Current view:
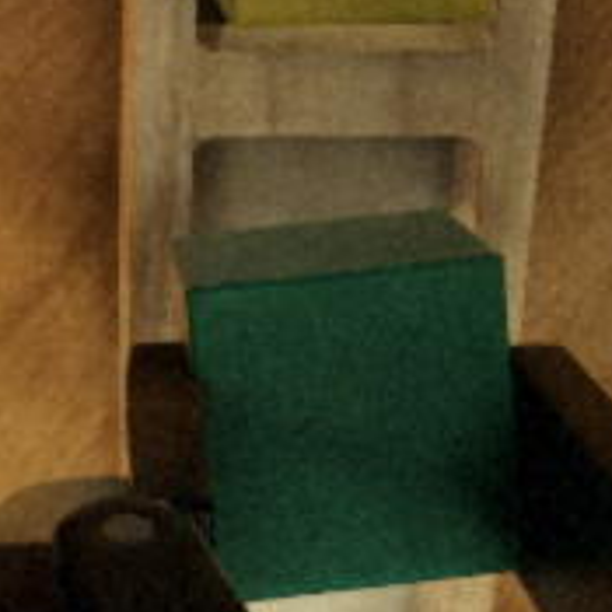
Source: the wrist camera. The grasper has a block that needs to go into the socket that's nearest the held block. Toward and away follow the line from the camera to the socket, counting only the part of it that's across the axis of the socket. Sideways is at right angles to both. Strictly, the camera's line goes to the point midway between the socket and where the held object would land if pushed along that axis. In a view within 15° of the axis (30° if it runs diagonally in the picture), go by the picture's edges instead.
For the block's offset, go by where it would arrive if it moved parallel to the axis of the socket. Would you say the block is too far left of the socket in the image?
Yes
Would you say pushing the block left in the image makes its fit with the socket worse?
Yes
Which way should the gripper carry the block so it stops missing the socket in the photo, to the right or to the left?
It should carry it to the right.
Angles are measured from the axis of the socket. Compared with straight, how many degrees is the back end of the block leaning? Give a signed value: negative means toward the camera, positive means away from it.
-10°
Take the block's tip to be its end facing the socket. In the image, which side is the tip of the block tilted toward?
Left
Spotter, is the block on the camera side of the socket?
Yes
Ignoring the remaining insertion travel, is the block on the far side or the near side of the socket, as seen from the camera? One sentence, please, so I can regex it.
It is on the near side.
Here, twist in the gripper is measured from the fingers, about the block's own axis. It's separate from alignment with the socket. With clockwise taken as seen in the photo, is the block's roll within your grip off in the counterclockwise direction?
Yes
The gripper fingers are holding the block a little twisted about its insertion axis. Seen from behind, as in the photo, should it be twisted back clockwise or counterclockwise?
Clockwise
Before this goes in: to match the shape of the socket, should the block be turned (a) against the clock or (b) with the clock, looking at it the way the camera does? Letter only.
b
